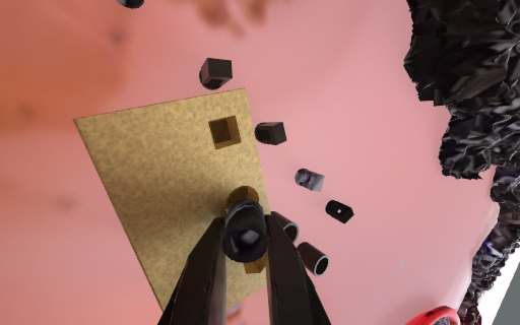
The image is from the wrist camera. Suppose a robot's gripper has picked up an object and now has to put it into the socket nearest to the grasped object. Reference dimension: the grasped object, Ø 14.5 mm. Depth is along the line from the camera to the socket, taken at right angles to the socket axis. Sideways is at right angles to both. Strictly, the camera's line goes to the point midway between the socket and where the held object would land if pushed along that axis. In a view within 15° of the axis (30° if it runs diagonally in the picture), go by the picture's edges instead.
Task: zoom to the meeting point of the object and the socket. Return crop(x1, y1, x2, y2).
crop(210, 150, 320, 260)
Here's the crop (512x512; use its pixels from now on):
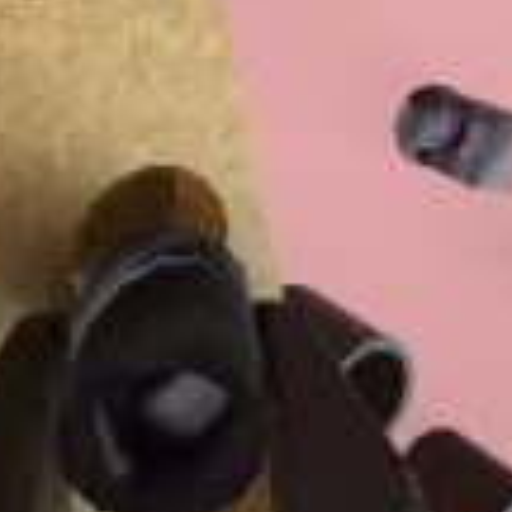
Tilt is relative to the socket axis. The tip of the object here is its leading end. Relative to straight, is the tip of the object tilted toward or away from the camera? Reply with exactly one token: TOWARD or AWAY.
AWAY
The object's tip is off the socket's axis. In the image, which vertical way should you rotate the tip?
Down
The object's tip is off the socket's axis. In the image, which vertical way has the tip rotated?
Up
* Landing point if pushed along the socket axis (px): [154, 271]
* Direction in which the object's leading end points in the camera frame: [-0.05, -0.33, 0.94]
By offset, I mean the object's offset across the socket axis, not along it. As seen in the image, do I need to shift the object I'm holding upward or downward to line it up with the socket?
upward
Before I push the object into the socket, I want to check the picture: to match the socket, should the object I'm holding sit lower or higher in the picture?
higher
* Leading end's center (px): [166, 282]
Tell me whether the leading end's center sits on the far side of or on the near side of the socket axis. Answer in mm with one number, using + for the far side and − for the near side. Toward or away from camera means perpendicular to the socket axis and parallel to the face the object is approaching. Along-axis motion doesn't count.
2
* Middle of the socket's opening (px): [152, 247]
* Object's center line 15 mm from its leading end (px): [164, 395]
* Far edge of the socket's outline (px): [203, 296]
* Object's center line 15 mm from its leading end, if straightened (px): [246, 360]
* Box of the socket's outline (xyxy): [70, 165, 229, 327]
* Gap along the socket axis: 3 mm
